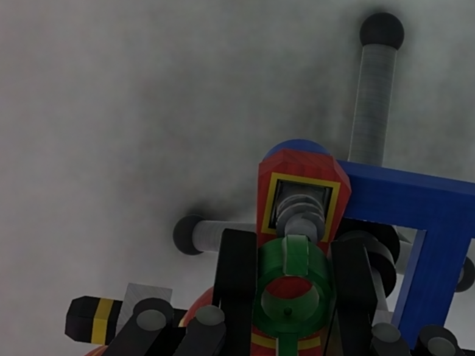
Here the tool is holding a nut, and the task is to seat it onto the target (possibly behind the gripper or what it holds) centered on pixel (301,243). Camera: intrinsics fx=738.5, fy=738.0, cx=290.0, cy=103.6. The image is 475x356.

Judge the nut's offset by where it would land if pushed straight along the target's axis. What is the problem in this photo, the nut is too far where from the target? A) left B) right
A
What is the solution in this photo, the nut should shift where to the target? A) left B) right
B
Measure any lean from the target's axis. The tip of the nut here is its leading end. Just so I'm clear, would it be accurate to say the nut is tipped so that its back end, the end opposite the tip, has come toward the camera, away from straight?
Yes
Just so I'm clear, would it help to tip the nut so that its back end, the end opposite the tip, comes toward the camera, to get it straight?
No
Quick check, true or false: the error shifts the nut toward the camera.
False
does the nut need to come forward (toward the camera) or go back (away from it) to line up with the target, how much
forward, 4.9 mm
